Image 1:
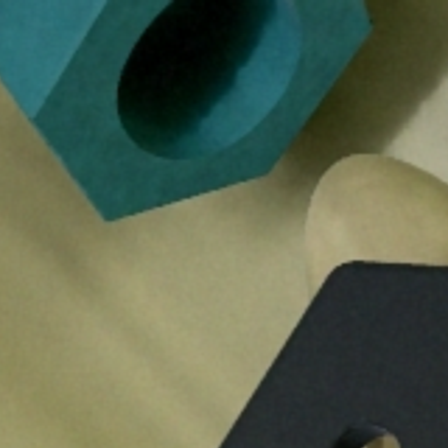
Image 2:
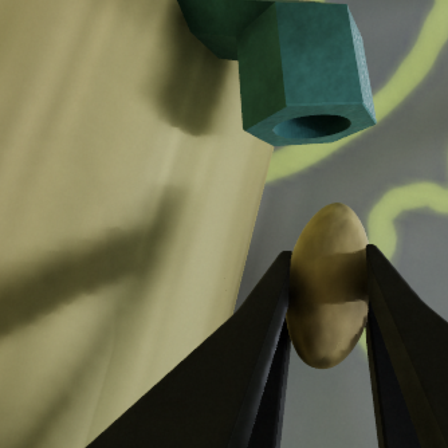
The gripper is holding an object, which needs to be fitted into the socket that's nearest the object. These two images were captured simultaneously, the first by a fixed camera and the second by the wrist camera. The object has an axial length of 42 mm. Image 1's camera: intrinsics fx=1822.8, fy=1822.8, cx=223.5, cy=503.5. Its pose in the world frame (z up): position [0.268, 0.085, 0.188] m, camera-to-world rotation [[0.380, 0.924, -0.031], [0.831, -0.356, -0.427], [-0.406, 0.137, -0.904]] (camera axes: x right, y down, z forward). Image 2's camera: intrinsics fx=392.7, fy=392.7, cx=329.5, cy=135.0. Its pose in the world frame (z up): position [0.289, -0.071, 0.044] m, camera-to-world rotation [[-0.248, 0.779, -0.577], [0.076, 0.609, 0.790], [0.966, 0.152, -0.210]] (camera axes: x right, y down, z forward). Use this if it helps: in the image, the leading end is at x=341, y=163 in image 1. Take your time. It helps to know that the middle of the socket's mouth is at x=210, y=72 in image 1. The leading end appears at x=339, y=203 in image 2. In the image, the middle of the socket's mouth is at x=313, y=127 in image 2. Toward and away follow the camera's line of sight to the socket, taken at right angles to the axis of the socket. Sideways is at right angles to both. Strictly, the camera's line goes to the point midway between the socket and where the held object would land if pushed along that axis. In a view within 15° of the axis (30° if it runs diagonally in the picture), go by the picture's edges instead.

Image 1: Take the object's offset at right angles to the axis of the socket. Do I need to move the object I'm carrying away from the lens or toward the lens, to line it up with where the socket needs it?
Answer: I need to move it away from the lens.
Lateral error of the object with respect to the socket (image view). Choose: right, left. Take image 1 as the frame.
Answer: Right
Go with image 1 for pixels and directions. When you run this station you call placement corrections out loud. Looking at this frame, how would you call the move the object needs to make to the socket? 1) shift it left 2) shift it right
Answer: 1
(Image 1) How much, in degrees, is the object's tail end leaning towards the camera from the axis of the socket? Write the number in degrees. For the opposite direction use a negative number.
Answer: -16
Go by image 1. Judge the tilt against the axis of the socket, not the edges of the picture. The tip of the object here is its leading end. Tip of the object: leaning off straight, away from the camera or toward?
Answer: Toward
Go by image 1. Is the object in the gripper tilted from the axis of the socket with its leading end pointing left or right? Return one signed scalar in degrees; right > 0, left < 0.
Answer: 10
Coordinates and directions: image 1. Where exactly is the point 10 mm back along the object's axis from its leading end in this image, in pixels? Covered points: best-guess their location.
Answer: x=390, y=253
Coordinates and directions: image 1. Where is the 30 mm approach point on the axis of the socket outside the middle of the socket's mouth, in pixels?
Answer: x=366, y=266
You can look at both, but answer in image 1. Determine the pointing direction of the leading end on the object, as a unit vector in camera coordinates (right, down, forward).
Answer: [-0.44, -0.88, 0.20]
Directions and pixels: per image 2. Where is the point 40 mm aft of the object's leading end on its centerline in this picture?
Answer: x=321, y=358
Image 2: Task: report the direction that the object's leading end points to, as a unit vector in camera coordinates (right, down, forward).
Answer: [0.12, -0.87, 0.48]
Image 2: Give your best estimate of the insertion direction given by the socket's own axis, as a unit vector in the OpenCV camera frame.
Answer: [-0.13, -0.95, 0.29]
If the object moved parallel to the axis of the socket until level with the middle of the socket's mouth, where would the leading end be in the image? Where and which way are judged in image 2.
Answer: x=329, y=130
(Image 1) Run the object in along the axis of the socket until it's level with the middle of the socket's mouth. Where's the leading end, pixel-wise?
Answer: x=220, y=16
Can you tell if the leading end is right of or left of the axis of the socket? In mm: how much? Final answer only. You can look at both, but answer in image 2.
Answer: Right, 4.8 mm
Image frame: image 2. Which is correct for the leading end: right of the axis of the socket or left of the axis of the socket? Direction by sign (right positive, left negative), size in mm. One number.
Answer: 4.8
